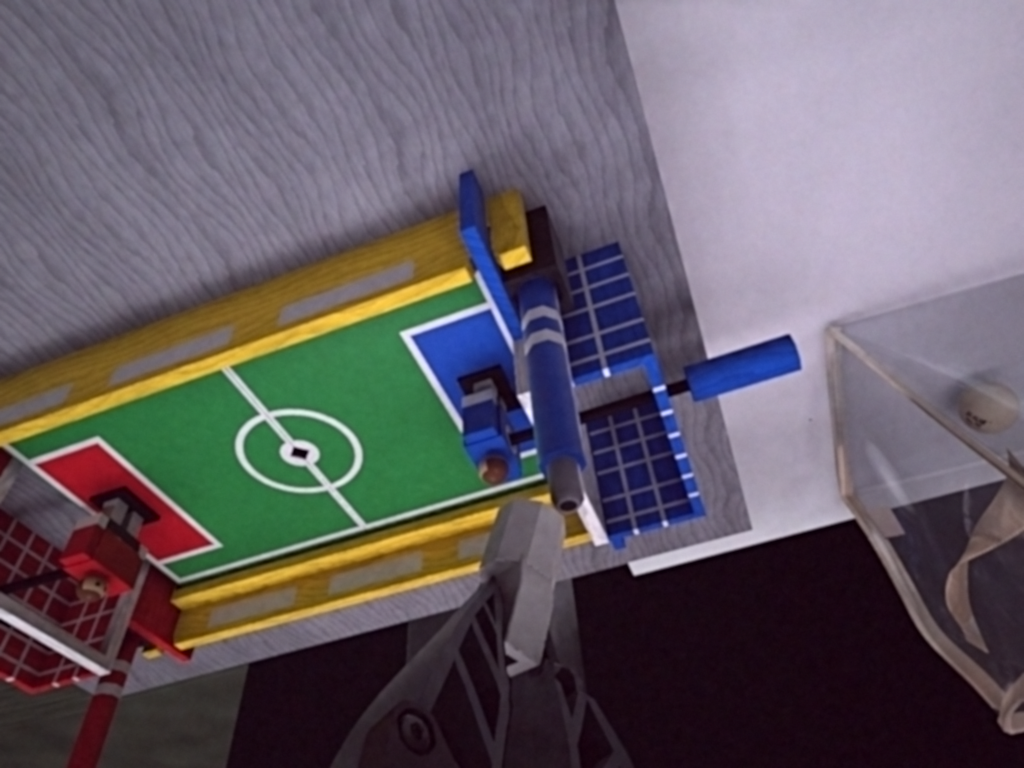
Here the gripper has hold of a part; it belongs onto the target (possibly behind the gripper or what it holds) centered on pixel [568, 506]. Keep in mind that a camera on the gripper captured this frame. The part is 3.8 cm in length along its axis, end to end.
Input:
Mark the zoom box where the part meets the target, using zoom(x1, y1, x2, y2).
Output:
zoom(410, 420, 620, 630)
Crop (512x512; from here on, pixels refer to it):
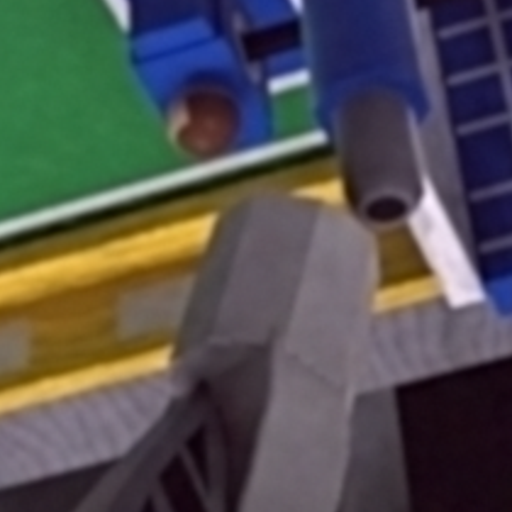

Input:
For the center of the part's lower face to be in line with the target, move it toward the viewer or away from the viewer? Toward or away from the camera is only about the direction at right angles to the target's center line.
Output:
away

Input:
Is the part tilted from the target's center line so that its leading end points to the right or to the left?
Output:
right

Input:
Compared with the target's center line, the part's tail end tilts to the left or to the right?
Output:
left

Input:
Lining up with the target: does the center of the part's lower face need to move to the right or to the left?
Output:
right

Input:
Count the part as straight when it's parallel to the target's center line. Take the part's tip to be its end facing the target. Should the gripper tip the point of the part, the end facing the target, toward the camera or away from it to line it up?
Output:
Toward the camera
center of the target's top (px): (386, 209)
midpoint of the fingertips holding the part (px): (233, 424)
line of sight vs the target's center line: 52°
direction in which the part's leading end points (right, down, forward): [0.23, -0.63, 0.74]
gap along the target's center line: 5.6 mm
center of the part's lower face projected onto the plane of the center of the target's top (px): (293, 201)
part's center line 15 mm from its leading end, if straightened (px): (310, 379)
